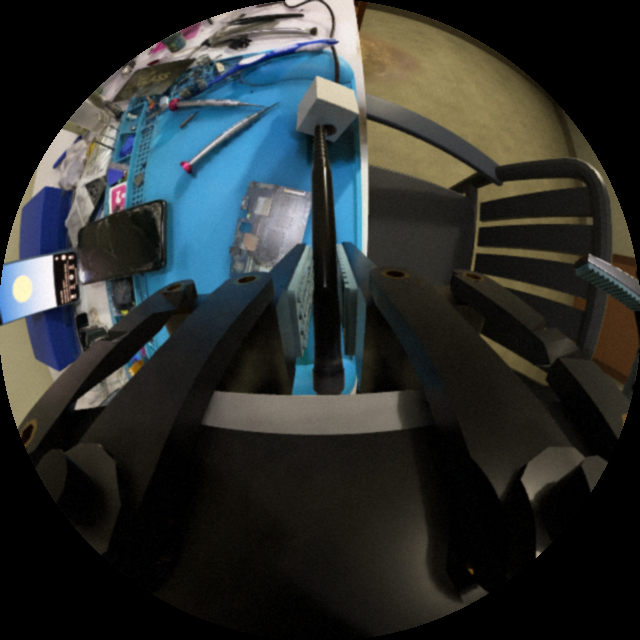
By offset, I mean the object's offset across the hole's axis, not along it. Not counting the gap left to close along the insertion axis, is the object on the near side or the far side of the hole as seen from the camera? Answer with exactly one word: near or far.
near

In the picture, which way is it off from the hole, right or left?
left

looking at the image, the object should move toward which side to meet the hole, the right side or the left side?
the right side

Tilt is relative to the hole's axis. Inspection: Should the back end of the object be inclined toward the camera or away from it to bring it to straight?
The back end should be inclined 2° toward the camera.

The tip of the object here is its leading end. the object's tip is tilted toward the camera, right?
yes
